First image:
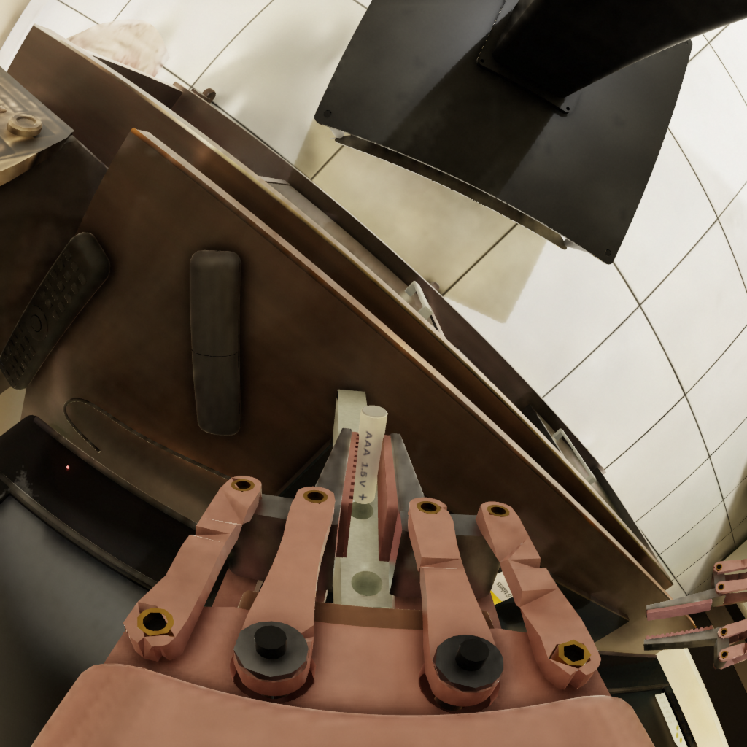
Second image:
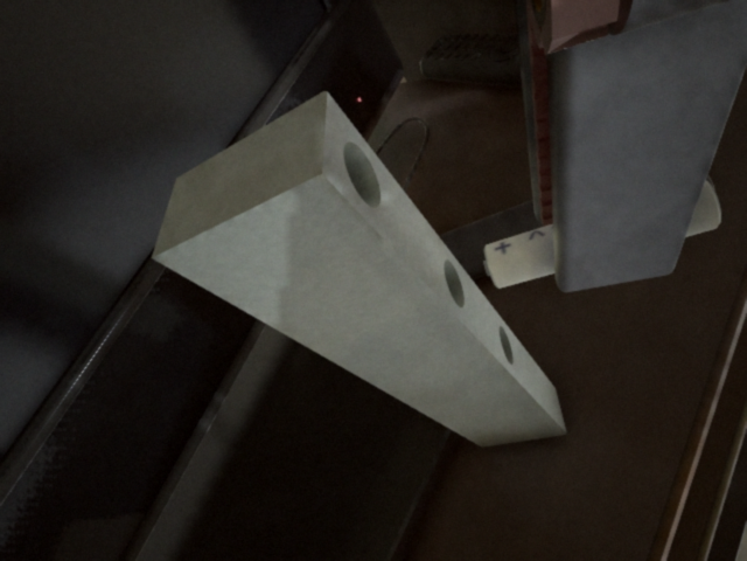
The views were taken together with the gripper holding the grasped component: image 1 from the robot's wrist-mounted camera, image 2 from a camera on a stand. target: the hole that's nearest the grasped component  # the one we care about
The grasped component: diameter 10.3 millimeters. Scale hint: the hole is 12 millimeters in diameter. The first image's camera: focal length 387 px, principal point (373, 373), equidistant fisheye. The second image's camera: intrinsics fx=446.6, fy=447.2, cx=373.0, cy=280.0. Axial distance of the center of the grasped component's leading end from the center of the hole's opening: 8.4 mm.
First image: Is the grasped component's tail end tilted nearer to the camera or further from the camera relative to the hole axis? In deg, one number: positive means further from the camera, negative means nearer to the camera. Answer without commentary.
3
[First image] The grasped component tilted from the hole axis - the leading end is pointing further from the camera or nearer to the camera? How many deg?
3° nearer
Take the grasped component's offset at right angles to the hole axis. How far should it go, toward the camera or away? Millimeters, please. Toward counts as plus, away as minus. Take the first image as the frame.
-1.5 mm
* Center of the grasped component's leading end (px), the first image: (362, 499)
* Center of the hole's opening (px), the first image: (360, 510)
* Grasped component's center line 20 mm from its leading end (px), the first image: (367, 462)
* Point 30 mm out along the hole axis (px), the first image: (369, 459)
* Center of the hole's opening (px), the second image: (454, 283)
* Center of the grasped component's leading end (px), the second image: (486, 268)
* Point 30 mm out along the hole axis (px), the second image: (586, 241)
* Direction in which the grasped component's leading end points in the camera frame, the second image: [-0.89, 0.28, 0.37]
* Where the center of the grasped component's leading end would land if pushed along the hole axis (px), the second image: (451, 279)
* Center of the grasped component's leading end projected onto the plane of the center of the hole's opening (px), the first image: (360, 512)
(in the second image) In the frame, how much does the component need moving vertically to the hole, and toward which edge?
1.1 mm, toward the bottom edge
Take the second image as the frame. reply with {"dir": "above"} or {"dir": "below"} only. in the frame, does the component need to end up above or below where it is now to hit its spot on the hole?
{"dir": "below"}
